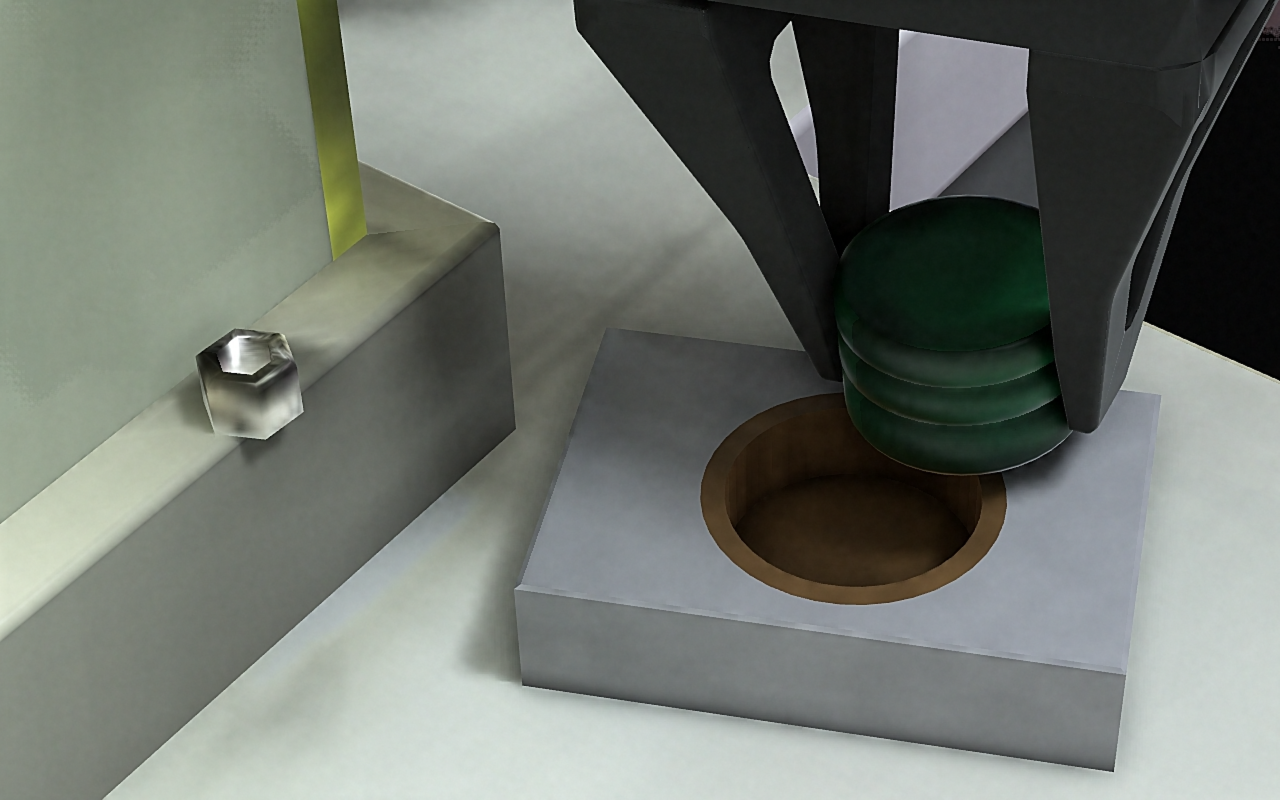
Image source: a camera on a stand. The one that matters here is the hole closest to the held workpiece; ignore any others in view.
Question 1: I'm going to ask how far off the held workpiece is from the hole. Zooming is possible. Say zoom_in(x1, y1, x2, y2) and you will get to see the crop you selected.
zoom_in(570, 70, 1280, 780)
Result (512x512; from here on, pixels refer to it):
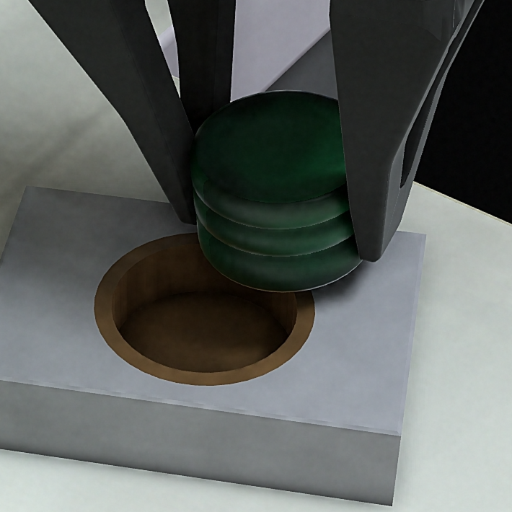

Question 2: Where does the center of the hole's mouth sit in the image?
(204, 306)

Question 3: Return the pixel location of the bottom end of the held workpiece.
(286, 232)

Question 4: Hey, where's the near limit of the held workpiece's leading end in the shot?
(285, 294)

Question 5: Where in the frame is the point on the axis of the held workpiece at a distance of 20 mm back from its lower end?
(282, 154)

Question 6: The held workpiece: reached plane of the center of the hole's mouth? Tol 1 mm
no

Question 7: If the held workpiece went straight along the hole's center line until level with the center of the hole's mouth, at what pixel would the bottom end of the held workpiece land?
(285, 258)

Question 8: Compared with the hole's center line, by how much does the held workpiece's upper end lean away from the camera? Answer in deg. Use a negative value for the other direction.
-1

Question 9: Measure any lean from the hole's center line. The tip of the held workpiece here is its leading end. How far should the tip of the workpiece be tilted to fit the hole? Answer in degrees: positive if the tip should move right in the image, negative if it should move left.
-5°

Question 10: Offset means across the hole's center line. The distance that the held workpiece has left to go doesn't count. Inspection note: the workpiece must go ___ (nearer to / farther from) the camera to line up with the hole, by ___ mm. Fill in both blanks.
Nearer to, 14.6 mm

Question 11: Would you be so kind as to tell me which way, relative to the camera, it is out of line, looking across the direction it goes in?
Away from the camera
